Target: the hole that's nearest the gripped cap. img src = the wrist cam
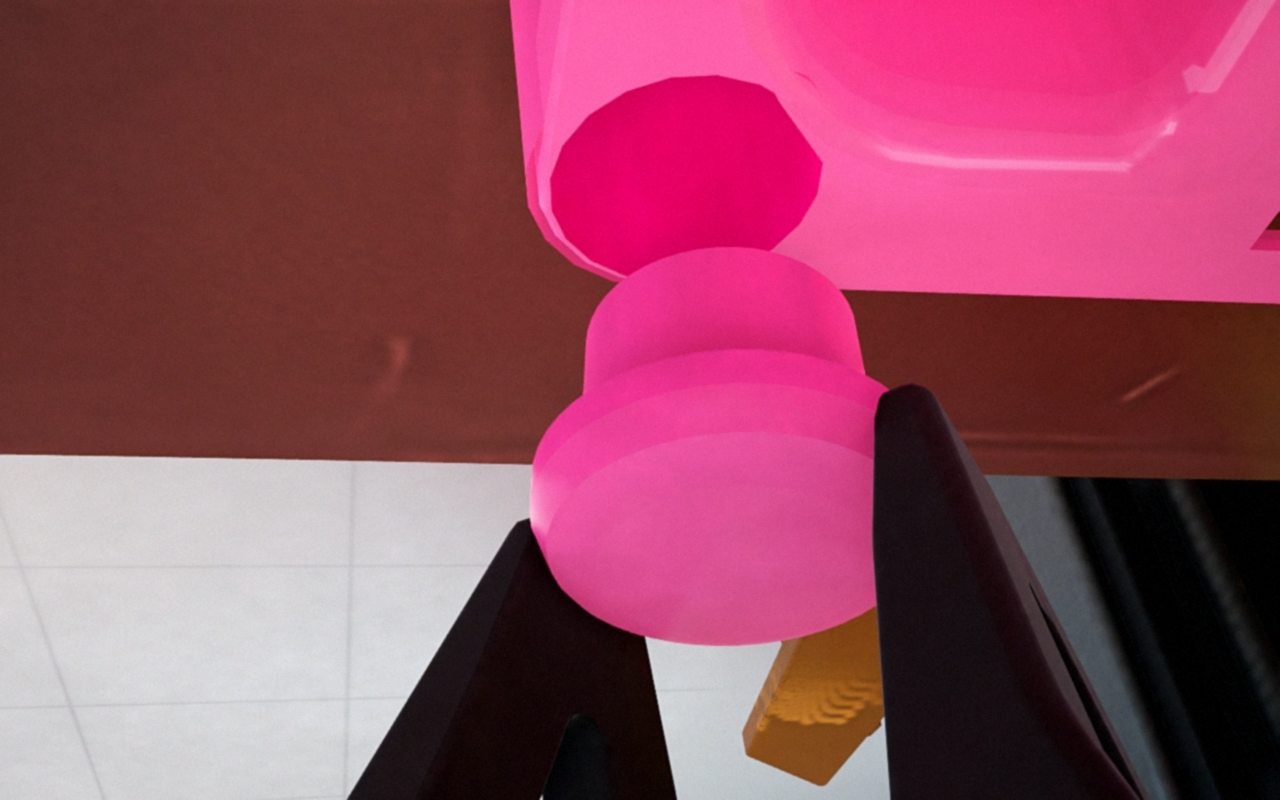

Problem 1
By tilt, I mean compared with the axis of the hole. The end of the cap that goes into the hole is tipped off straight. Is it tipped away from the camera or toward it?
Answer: away
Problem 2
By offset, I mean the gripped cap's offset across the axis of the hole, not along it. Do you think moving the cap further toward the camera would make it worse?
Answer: No
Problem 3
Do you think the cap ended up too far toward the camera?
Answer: No
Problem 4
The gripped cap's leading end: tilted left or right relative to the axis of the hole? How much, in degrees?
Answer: 5° right
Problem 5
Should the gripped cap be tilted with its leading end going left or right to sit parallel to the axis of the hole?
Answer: Left
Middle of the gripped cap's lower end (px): [720, 346]
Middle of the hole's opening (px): [686, 186]
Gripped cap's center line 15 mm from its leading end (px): [730, 494]
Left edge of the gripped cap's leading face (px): [588, 364]
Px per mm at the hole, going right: 11.5
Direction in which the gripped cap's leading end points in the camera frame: [-0.01, -0.76, 0.65]
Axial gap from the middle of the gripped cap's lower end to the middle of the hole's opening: 15.8 mm
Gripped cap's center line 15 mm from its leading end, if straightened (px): [751, 499]
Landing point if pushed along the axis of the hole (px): [693, 211]
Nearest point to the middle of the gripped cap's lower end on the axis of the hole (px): [714, 322]
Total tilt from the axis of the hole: 7°
